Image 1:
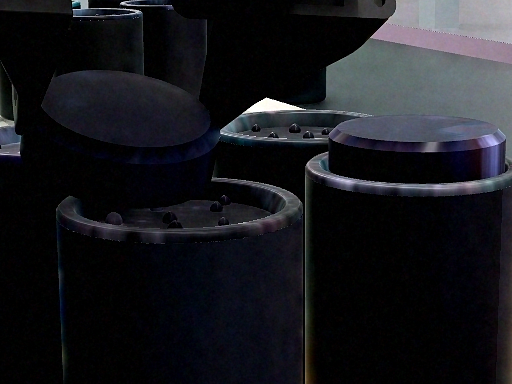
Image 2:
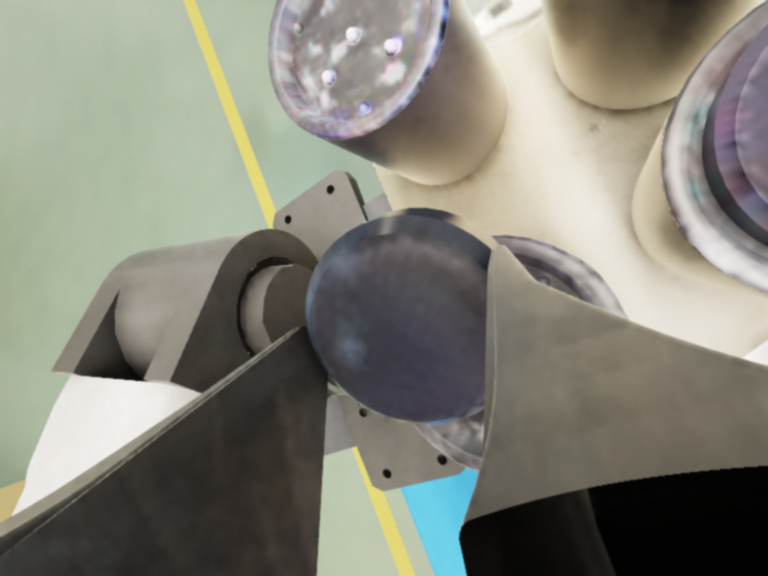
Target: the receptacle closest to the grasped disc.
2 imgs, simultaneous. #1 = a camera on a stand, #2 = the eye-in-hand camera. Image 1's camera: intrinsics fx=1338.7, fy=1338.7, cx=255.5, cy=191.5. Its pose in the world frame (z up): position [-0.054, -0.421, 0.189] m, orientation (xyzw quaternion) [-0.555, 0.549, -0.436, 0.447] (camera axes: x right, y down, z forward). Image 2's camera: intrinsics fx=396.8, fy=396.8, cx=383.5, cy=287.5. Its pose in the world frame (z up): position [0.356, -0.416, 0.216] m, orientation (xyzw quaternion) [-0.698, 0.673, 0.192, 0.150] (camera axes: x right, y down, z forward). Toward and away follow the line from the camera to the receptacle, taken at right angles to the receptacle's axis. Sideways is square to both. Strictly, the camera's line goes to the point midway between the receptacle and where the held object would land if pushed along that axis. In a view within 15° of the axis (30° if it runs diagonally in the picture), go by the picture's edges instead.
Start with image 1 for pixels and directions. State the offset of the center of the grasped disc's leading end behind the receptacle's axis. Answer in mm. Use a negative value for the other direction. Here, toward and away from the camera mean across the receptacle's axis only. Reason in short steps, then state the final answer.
Image 1: leading end at (117, 159), receptacle at (179, 202)
Image 2: leading end at (418, 308), receptacle at (493, 358)
Let g be the gap along the axis, d the offset away from image 1's camera, and s the offset to the right in image 1
s ≈ -18.3 mm
In image 1 it looks 13.2 mm out along the axis: 0.97 g + 0.23 d + 0.01 s = 13.2
In image 2 it looks -24.2 mm across the axis (down is positive): -0.74 d + 0.67 s = -24.2
Solving: g = 10.0 mm, d = 16.1 mm
Answer: 16.1

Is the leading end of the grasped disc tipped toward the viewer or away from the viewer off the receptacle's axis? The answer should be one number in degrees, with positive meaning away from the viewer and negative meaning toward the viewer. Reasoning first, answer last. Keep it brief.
If it were straight, the grasped disc would be seen about 79° from end-on
It's seen about 63° from end-on
Its back end leans 79 - 63 = 16° toward the viewer, so its leading end points away from the viewer
Answer: 16

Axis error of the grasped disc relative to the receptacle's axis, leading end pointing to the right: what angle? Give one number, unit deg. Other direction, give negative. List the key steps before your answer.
Leading end at (117, 159)
10 mm back along its center line: (121, 130)
If it were straight, that would be at (116, 126)
The difference has a component of 5.8 px to the right
At about 3.35 px/mm, that's 5.8 / 3.35 = 1.7 mm
Its back end leans asin(1.7 / 10) = 10° that way, so its leading end points to the left
Answer: -10
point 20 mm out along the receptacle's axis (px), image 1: (178, 134)
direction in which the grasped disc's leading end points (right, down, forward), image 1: [-0.19, 0.87, 0.46]
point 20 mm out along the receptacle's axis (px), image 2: (475, 375)
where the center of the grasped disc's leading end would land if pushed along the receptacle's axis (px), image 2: (431, 305)
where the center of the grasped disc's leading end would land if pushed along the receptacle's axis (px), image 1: (118, 191)

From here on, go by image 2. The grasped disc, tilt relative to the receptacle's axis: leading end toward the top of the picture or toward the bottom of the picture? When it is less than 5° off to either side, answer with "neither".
up

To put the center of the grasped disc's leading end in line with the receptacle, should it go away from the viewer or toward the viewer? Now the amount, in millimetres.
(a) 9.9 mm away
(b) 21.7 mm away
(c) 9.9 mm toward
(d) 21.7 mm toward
c
